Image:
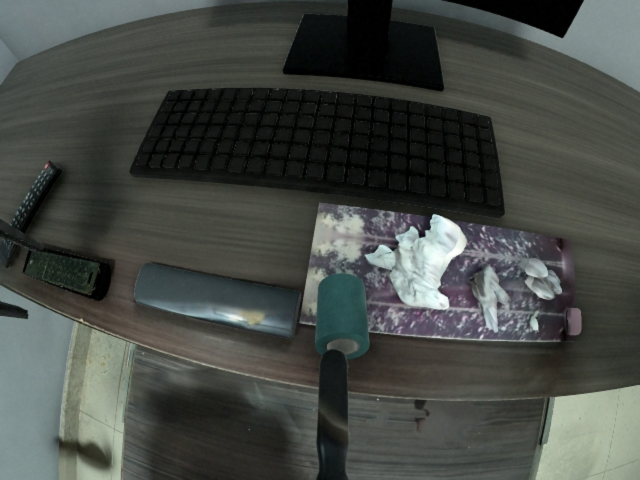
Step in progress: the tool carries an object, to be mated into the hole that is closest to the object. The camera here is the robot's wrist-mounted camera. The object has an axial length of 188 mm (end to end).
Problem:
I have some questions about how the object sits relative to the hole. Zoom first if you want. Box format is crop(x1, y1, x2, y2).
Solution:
crop(270, 320, 410, 460)
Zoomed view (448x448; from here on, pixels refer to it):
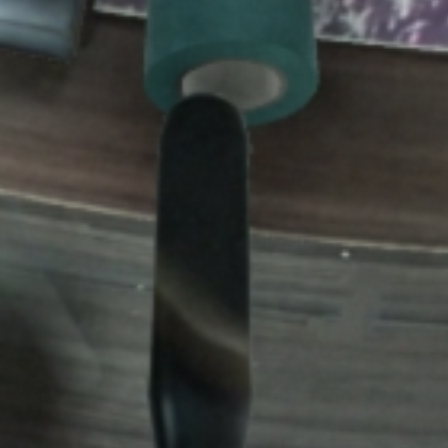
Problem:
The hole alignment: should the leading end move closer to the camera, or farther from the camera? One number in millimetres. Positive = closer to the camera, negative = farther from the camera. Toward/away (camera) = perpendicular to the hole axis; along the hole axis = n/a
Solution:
0
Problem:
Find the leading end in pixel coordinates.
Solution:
[204, 98]
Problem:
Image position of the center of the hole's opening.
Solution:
[231, 86]
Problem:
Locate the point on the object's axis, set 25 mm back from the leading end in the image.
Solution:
[203, 207]
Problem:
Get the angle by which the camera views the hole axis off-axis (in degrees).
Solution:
59
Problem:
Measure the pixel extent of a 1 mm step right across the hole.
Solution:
4.8
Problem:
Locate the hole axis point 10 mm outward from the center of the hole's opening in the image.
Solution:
[231, 128]
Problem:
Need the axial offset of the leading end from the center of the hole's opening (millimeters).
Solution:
3
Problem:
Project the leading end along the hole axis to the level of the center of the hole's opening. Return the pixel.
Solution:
[204, 85]
